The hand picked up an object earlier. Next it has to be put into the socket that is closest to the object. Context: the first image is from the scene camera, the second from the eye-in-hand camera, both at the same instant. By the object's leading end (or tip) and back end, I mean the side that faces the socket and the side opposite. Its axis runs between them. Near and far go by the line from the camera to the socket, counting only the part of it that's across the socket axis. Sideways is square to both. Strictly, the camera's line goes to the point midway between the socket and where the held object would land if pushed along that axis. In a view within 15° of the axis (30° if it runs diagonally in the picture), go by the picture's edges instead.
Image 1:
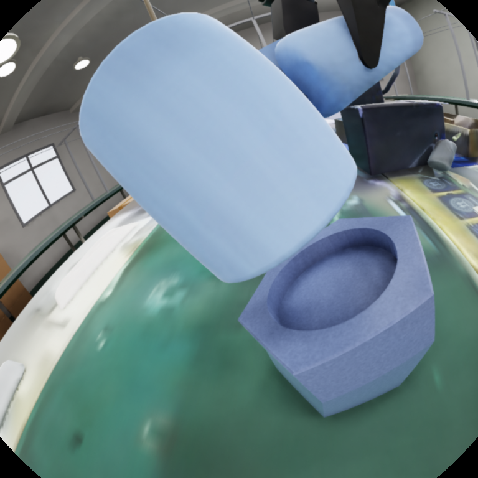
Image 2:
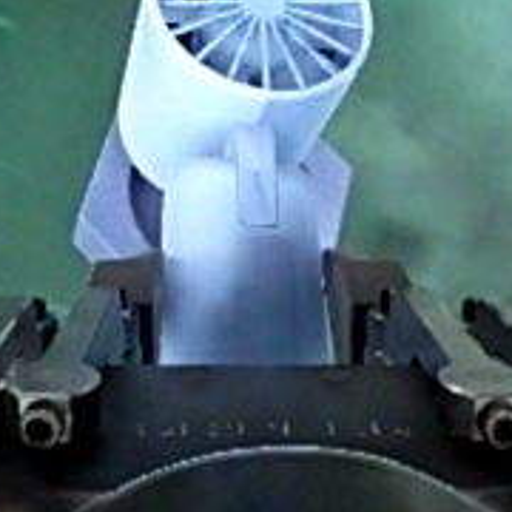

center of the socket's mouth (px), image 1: [327, 270]
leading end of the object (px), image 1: [283, 215]
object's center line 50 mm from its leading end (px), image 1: [167, 97]
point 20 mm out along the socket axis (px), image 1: [305, 229]
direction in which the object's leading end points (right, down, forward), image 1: [0.68, 0.70, 0.21]
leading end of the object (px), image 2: [211, 126]
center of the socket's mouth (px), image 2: [222, 190]
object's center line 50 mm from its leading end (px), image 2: [257, 14]
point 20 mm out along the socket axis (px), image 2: [236, 166]
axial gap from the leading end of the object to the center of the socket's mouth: 31.6 mm
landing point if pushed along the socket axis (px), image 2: [191, 168]
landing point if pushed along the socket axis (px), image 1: [327, 290]
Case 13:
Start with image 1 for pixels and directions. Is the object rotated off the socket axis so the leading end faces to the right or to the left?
right
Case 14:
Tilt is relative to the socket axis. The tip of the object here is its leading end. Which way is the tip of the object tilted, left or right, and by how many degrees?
Right, 8 degrees
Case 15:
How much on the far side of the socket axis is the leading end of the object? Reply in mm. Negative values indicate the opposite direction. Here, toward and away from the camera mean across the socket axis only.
-10.9
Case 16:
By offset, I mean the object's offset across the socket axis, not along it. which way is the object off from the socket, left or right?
left
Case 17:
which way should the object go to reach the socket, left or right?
right
